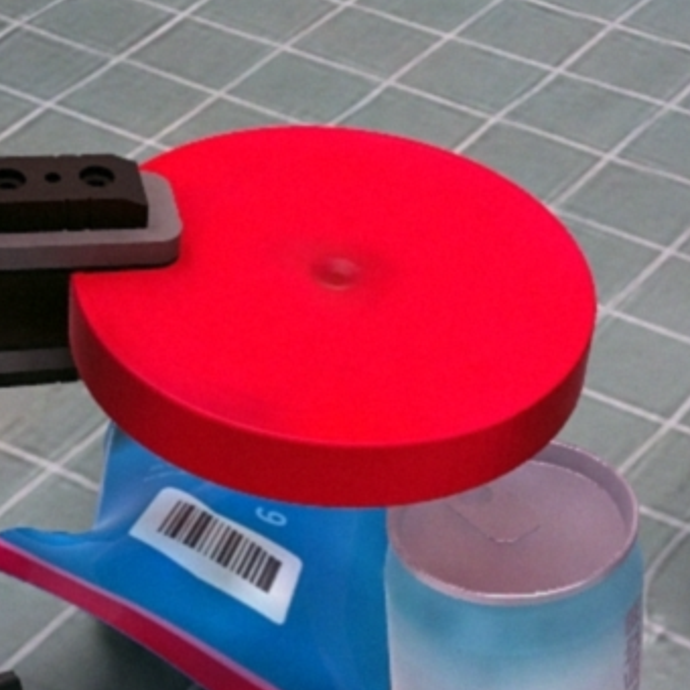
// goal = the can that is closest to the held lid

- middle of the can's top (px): (512, 512)
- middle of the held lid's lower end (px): (329, 335)
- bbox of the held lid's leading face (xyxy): [70, 186, 585, 509]
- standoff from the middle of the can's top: 40.9 mm
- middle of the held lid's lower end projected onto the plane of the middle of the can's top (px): (342, 503)

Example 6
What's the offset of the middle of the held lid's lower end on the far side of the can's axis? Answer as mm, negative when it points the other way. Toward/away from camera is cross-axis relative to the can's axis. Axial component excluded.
5.4

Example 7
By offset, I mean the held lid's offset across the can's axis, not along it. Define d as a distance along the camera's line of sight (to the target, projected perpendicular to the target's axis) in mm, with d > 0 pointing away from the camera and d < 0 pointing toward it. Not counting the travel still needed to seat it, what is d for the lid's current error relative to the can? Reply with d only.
5.4

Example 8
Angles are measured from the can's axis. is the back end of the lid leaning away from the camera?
no

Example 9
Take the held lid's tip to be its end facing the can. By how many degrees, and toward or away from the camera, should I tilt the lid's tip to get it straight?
3 degrees, toward the camera.

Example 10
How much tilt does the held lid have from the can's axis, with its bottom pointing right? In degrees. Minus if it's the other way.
-8

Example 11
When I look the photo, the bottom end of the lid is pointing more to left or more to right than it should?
left
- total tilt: 9 degrees
